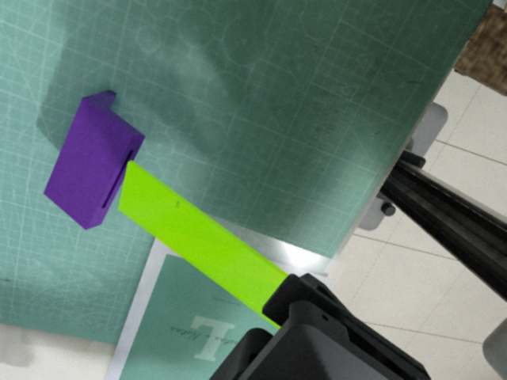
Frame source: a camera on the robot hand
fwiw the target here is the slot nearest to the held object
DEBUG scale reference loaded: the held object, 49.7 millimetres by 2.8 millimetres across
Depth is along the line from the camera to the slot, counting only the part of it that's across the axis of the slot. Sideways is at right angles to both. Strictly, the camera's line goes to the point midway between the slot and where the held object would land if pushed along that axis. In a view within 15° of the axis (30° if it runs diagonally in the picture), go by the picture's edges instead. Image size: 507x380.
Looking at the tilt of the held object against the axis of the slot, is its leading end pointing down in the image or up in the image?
Down

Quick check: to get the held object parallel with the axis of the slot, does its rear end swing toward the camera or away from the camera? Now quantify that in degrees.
Toward, 4°

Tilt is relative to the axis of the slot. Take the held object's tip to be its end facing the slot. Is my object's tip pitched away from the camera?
No.

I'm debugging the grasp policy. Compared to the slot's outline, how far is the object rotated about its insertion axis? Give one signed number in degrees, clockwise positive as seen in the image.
-22°

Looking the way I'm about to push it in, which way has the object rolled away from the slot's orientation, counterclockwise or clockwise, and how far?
Counterclockwise, 22°.

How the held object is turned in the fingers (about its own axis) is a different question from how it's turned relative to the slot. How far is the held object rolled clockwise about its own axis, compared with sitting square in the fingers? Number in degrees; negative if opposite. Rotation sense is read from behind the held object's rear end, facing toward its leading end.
-27

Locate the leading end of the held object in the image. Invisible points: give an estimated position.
[123, 186]

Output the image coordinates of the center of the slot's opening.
[117, 180]

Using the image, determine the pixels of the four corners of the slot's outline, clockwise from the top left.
[130, 150], [133, 149], [104, 207], [101, 208]

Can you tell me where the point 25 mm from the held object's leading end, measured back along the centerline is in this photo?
[152, 207]

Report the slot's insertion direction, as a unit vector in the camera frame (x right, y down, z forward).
[-0.79, -0.60, 0.14]

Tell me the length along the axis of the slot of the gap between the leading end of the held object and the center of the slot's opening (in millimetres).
6.7 mm

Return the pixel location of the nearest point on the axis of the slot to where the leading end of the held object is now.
[124, 185]

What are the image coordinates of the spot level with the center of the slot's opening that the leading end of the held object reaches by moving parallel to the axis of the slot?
[116, 180]
